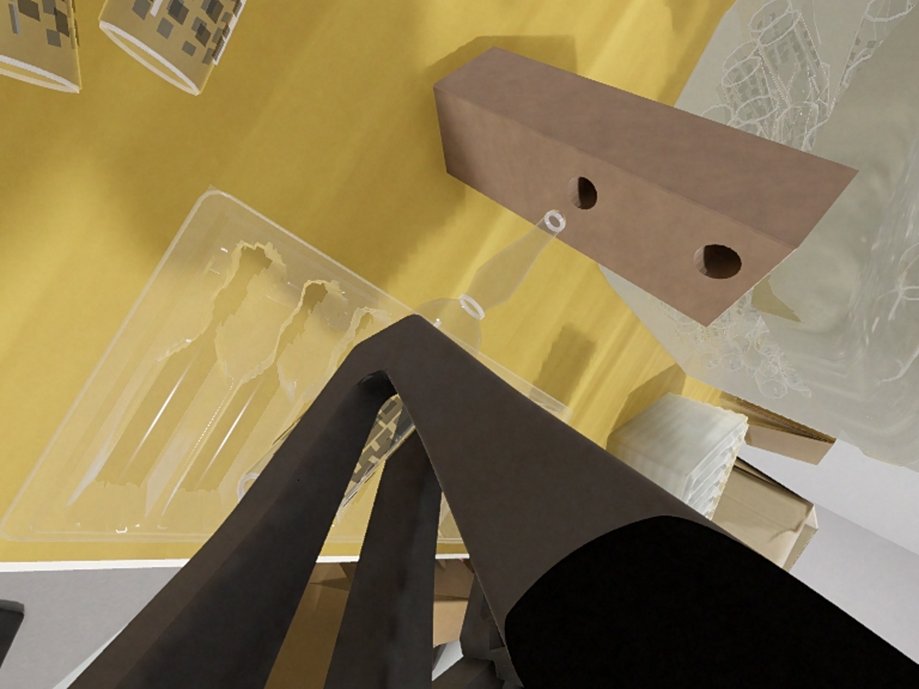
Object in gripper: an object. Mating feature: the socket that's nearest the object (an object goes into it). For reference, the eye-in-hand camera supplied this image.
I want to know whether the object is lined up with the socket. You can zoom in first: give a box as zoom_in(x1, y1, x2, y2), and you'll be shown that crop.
zoom_in(470, 140, 660, 330)
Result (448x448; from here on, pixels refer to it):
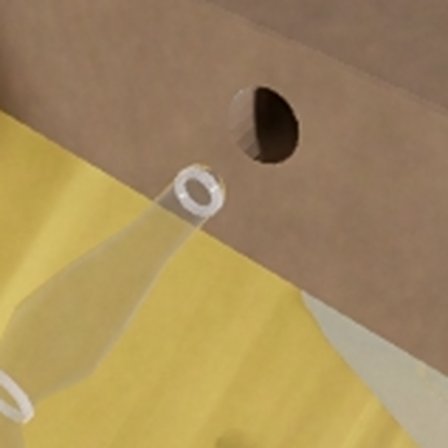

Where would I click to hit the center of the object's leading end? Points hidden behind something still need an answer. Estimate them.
(216, 173)

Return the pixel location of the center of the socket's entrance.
(262, 126)

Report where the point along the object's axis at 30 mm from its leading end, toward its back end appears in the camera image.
(17, 378)

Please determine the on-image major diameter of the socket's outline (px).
82 px

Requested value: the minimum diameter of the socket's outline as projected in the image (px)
65 px

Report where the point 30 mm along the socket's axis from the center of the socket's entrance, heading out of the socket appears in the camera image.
(71, 292)

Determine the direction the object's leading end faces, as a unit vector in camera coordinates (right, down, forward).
[0.67, -0.71, 0.22]

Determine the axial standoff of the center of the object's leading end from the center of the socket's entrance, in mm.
11.7 mm

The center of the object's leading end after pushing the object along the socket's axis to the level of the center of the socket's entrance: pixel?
(289, 110)

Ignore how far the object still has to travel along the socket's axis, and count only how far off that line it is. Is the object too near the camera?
Yes

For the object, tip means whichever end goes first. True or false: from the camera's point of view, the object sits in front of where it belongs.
True

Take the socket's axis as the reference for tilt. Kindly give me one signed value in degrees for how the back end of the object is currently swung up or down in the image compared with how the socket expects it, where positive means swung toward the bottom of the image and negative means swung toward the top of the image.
+4°

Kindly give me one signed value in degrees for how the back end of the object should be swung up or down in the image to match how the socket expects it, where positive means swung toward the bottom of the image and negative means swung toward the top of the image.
-4°
